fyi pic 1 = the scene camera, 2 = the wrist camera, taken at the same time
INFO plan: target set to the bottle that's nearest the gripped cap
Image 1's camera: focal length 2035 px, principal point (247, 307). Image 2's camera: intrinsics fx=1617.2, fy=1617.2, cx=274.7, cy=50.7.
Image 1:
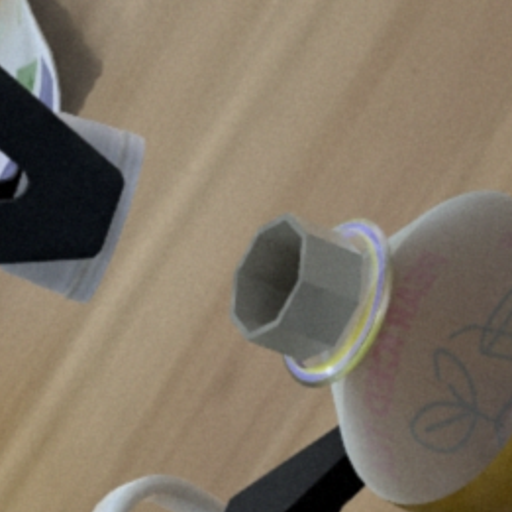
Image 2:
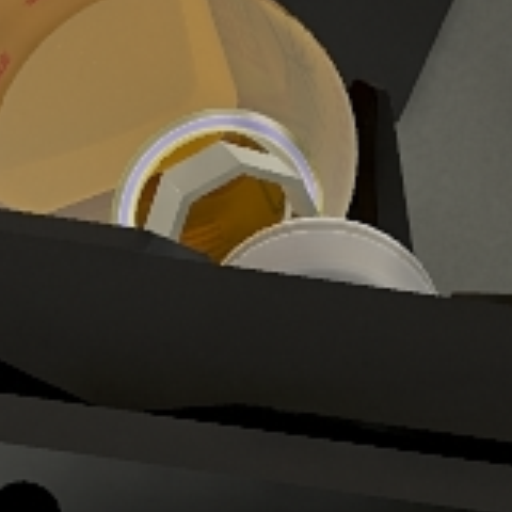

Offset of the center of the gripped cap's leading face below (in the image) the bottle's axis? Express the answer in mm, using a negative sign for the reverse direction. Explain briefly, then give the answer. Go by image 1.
Leading end at (113, 220), bottle at (267, 276)
Gap along the axis ≈ 32.2 mm
Pushed straight on, it lands at (266, 280)
Its miss has a component of 4.1 px toward the bottom of the picture
Scale that way ≈ 5.65 px/mm
Offset = 4.1 / 5.65 = 0.7 mm
Answer: 0.7
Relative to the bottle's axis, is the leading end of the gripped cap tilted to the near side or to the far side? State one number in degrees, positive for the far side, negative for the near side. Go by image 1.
-18
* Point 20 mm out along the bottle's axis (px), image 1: (174, 239)
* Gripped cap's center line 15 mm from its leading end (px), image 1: (29, 190)
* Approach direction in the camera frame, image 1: [0.81, 0.31, 0.50]
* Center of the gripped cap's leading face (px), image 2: (320, 335)
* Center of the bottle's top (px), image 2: (246, 246)
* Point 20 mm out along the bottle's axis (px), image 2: (288, 295)
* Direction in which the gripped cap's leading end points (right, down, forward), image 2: [0.03, -0.21, 0.98]
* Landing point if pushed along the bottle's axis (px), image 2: (248, 251)
